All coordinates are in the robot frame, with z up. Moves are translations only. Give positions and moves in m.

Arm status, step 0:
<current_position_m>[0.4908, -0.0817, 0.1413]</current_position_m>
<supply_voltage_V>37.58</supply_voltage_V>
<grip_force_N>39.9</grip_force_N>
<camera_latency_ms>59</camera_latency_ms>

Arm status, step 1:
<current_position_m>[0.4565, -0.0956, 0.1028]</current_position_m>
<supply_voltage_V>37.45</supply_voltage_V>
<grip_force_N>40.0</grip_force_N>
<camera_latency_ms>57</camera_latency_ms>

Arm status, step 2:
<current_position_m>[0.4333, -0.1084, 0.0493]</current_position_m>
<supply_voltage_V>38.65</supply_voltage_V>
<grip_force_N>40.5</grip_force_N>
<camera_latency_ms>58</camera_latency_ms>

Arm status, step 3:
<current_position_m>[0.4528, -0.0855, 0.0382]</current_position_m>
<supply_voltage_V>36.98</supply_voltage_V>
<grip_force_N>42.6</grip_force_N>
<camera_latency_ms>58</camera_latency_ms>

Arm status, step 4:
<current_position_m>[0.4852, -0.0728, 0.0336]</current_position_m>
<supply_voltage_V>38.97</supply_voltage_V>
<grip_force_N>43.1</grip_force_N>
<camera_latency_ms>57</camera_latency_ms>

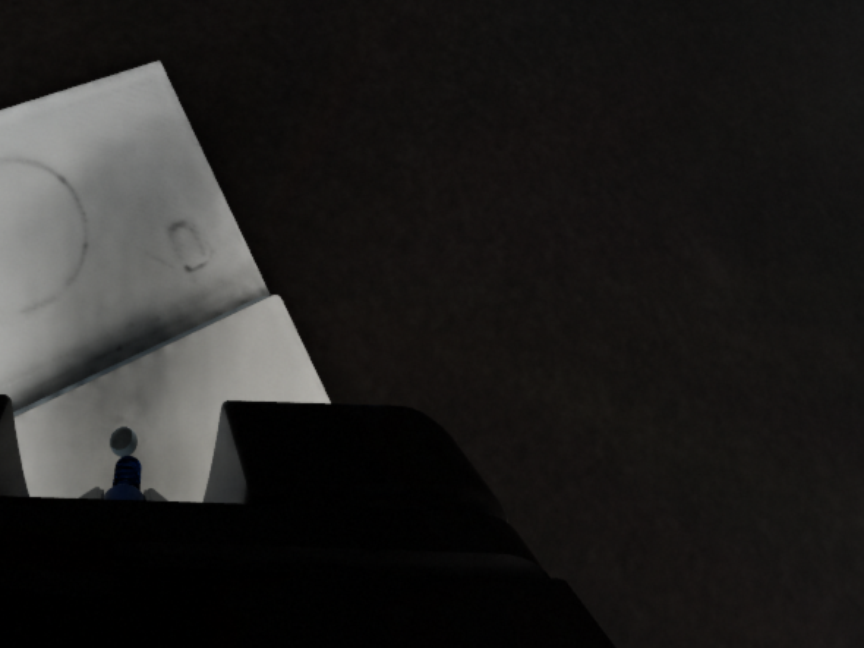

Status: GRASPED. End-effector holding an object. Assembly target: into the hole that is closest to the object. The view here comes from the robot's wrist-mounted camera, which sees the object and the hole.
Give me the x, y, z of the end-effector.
[0.4852, -0.0728, 0.0336]
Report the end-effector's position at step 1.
[0.4565, -0.0956, 0.1028]
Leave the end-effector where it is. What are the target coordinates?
[0.4852, -0.0728, 0.0336]
